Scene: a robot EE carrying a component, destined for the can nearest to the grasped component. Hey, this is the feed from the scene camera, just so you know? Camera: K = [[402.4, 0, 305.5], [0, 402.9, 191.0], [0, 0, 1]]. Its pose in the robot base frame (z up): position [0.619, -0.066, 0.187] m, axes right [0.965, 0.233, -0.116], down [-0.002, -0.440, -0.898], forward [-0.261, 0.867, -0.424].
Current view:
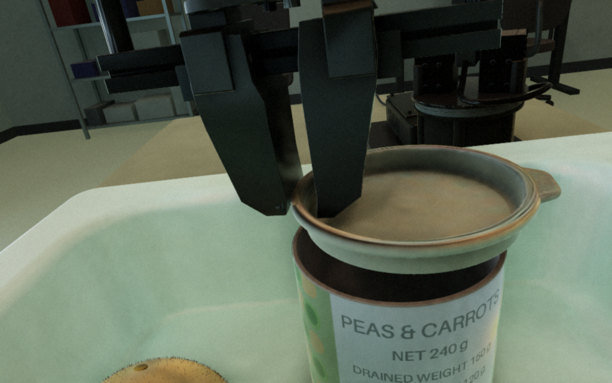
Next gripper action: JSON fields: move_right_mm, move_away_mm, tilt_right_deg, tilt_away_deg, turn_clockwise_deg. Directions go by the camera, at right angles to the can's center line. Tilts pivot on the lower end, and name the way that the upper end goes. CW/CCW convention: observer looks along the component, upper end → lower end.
{"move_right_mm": -4.2, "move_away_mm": 3.5, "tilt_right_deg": 1, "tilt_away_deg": -1, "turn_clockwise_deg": 0}
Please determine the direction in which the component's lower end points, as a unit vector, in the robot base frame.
[0.02, -0.01, -1.00]
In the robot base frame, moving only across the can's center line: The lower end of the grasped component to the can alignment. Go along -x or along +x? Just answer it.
-x
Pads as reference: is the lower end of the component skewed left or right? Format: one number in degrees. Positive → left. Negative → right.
0
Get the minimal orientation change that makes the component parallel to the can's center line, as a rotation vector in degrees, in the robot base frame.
[1, 1, 0]
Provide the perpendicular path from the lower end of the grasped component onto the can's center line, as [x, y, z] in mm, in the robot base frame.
[-4.3, 3.4, 0.0]
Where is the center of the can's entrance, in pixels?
(393, 235)
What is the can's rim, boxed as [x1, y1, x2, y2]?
[296, 192, 500, 300]
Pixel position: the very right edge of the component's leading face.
(519, 210)
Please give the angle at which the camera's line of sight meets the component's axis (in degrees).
62 degrees
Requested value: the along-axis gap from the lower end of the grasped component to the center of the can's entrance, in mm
9.9 mm
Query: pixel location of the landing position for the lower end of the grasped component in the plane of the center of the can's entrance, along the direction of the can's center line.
(407, 242)
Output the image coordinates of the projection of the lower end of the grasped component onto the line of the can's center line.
(392, 207)
